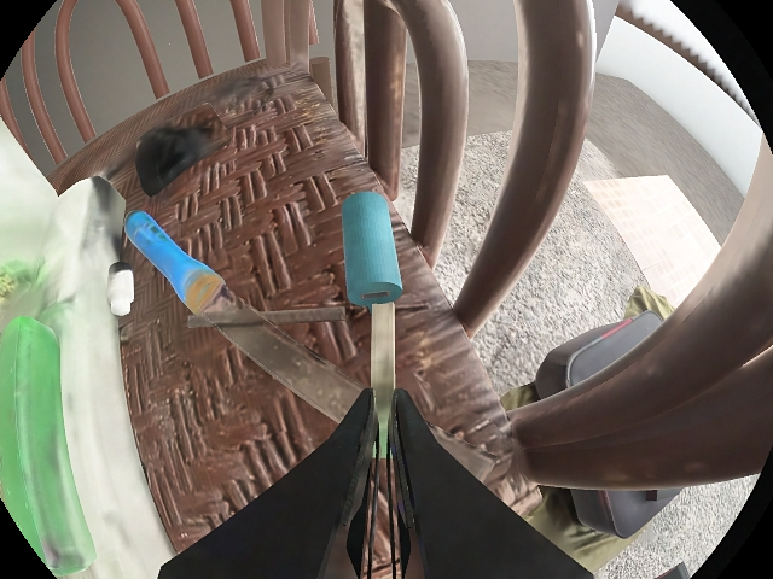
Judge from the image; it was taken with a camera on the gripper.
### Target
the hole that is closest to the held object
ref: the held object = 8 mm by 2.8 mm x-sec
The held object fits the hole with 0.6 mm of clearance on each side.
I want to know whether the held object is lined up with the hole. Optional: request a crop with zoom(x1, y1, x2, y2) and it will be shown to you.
zoom(310, 260, 440, 390)
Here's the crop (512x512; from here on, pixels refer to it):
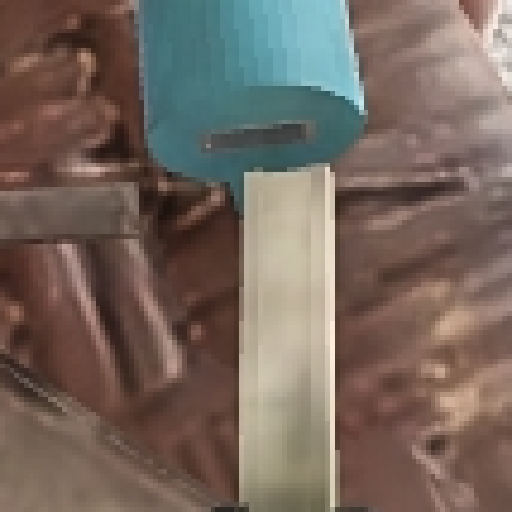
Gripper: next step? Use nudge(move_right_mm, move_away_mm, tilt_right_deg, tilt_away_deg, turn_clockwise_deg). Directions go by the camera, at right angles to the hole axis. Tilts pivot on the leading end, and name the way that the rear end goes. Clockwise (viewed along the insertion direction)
nudge(-2.5, -2.4, 7, 0, 13)
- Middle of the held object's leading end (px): [288, 173]
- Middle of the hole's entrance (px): [256, 137]
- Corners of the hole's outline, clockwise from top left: [207, 134], [304, 122], [304, 140], [210, 151]
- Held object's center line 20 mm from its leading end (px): [287, 377]
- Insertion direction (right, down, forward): [-0.13, -0.89, 0.45]
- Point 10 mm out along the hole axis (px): [269, 234]
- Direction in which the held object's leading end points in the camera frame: [0.00, -0.90, 0.45]
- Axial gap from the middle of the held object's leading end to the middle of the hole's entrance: 3 mm
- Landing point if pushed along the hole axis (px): [284, 144]
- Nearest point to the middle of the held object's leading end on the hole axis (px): [260, 167]
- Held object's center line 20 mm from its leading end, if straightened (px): [316, 375]
